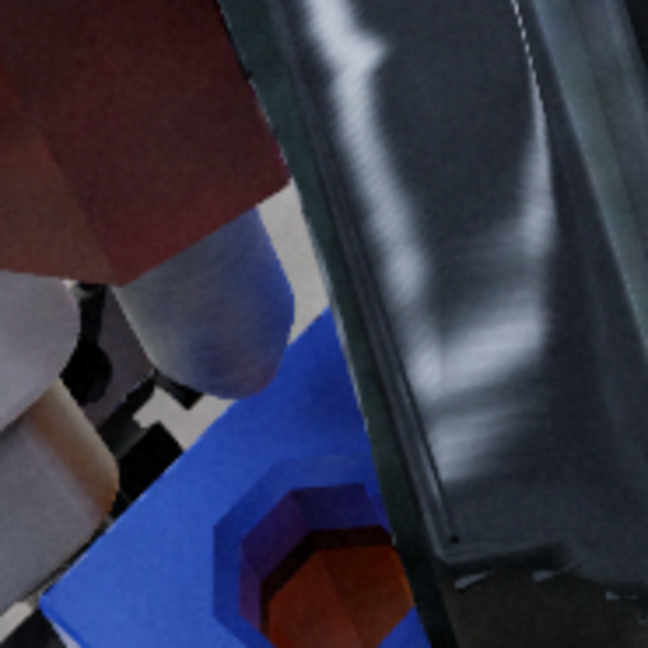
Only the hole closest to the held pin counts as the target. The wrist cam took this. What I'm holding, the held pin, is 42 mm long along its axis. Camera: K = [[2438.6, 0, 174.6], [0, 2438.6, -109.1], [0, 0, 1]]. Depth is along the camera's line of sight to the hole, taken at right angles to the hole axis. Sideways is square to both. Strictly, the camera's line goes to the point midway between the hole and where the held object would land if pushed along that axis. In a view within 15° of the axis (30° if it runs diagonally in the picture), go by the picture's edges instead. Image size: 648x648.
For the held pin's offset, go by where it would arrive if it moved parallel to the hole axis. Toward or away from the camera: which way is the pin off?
Away from the camera
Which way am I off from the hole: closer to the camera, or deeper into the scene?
Deeper into the scene.
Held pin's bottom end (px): (238, 361)
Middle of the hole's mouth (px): (324, 561)
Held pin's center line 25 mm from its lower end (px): (82, 37)
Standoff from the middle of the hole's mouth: 5.2 mm
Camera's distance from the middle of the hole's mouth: 11.3 cm
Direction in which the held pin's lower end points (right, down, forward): [0.26, 0.63, 0.73]
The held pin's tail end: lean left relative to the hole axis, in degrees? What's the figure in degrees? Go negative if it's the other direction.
1
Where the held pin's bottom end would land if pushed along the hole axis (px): (263, 414)
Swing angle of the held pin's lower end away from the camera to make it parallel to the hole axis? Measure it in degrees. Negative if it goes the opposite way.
1
